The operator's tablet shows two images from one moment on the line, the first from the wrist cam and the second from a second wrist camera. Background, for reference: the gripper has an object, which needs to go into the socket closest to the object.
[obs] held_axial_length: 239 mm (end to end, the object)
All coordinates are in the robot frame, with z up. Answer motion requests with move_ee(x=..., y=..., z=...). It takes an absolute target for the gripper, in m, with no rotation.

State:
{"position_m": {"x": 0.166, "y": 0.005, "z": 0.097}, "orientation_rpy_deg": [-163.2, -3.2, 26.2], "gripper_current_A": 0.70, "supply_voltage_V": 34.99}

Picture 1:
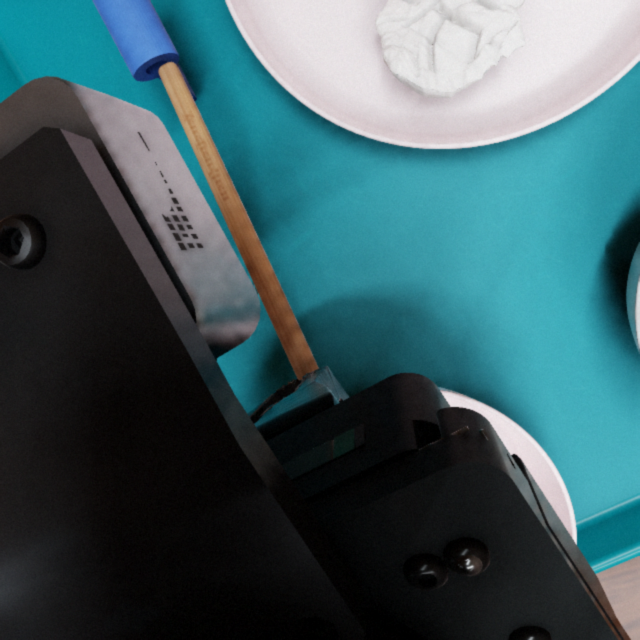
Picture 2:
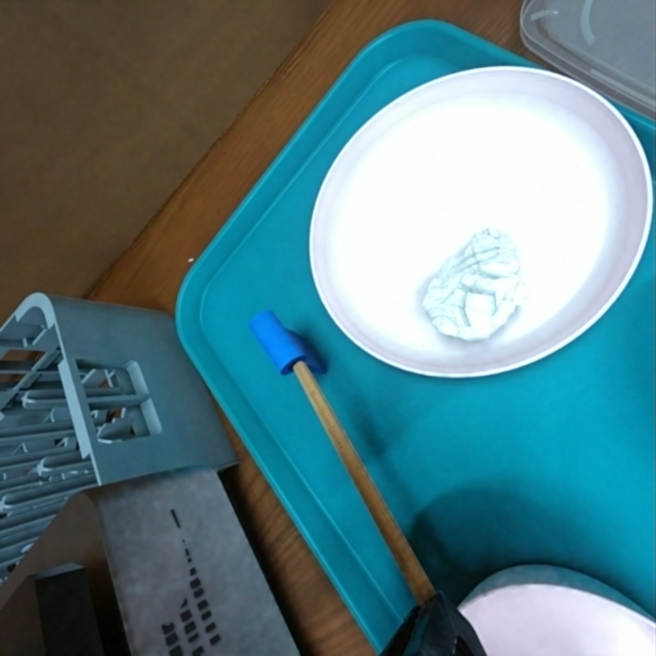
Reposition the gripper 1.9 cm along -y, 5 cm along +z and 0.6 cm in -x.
move_ee(x=0.160, y=-0.014, z=0.147)
